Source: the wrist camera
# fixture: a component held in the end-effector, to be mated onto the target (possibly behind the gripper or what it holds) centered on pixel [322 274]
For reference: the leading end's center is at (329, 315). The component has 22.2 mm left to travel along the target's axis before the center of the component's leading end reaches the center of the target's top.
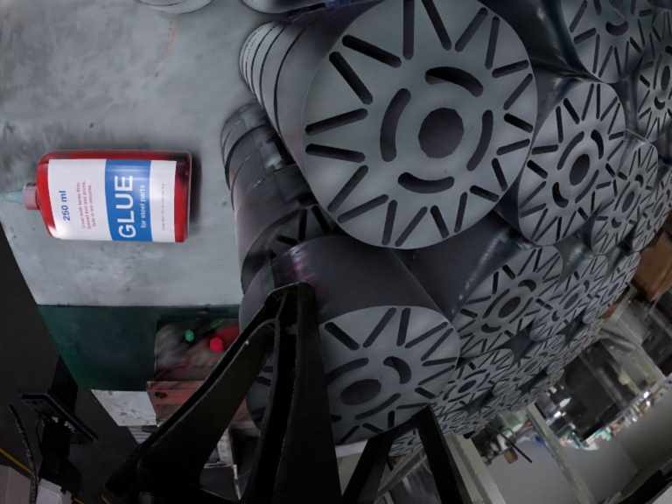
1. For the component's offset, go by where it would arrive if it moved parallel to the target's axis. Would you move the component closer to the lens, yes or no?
Yes
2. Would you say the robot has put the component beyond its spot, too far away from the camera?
Yes
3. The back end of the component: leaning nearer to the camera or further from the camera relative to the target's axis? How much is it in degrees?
nearer, 7°
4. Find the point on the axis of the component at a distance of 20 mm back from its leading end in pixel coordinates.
(343, 349)
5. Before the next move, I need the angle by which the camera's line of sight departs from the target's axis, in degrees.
44°
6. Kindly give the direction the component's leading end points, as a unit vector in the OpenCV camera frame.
[-0.27, -0.49, 0.83]
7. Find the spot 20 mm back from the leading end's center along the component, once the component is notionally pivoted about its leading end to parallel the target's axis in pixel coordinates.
(344, 353)
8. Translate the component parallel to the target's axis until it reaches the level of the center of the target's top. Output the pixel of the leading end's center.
(316, 280)
